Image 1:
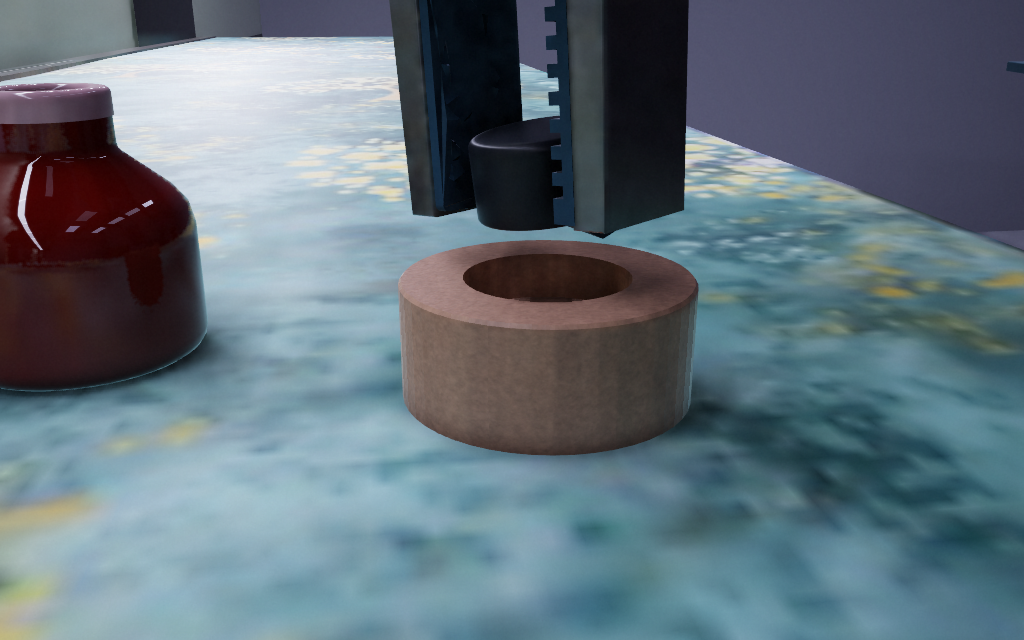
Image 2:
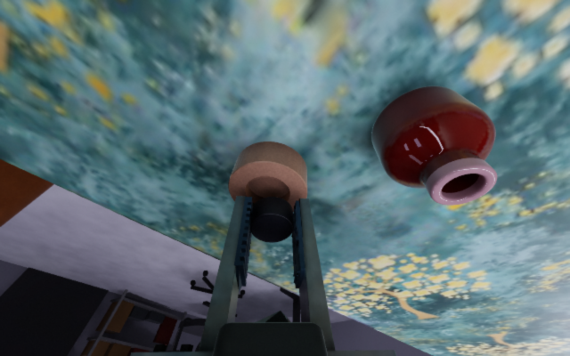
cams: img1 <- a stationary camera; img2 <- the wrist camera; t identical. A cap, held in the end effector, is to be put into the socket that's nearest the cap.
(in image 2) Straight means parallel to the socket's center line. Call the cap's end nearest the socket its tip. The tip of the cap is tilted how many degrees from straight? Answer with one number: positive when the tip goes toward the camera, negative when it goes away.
-8°
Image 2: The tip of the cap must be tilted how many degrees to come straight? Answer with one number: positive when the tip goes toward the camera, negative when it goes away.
+8°
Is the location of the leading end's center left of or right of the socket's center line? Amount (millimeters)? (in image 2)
right, 4.7 mm
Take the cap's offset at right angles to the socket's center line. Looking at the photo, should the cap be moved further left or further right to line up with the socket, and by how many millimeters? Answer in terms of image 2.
Further left, 4.7 mm
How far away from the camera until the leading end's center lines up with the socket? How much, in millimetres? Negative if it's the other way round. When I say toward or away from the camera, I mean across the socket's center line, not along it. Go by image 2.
-5.8
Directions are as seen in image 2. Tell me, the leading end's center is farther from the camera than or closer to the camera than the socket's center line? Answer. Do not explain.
farther
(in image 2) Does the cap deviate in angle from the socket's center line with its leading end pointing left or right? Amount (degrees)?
left, 4°
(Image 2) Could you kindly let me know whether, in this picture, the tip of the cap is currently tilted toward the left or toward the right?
The tip is tilted toward the left.
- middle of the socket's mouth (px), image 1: [547, 275]
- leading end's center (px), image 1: [551, 208]
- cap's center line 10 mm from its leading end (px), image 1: [543, 152]
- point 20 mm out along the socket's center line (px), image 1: [548, 159]
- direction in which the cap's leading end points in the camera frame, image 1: [0.15, 0.92, 0.37]
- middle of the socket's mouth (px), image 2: [267, 193]
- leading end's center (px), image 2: [272, 212]
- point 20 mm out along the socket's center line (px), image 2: [263, 218]
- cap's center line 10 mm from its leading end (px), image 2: [271, 224]
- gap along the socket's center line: 10.2 mm
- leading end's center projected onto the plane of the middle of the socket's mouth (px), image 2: [273, 200]
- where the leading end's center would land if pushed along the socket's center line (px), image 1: [550, 264]
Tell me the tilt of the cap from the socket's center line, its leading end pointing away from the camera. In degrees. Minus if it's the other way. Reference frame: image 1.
3
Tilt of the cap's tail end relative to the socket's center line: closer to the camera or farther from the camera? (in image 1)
closer
